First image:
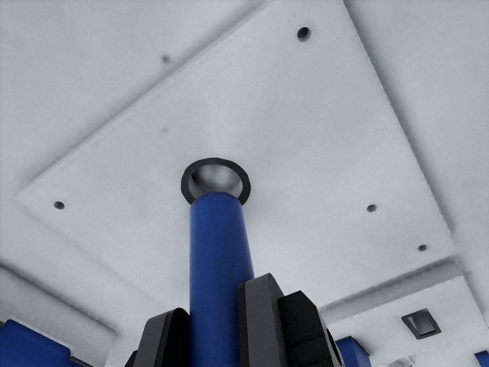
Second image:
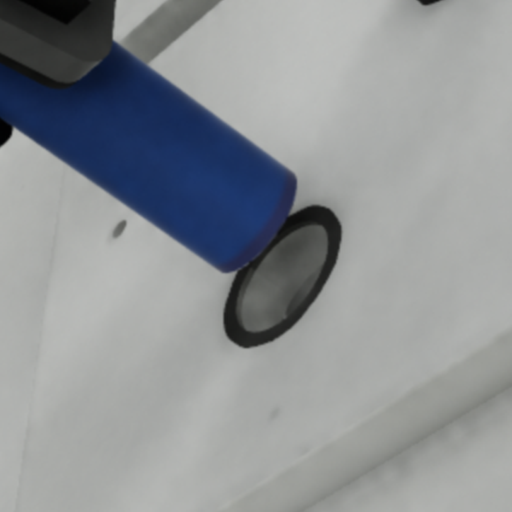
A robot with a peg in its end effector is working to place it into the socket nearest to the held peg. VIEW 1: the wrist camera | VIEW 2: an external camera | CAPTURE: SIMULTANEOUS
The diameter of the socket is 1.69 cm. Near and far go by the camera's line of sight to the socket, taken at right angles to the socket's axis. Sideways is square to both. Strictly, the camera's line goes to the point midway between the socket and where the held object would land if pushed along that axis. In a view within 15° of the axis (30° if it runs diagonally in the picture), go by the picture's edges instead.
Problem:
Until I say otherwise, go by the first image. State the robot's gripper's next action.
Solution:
Tilt the peg's tail end 7° left, pivoting on its leading end. Shift the peg 0.8 mm left and 4.1 mm to the near side. Then guide it straight in.
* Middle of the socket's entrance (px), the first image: [215, 187]
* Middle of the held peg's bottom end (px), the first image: [215, 210]
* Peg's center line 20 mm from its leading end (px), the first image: [221, 263]
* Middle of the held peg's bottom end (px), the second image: [258, 223]
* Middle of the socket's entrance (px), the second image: [281, 276]
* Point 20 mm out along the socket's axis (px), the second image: [170, 195]
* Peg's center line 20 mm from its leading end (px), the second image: [140, 137]
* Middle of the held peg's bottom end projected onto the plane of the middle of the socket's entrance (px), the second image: [293, 249]
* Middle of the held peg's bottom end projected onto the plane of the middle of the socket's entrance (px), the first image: [216, 197]
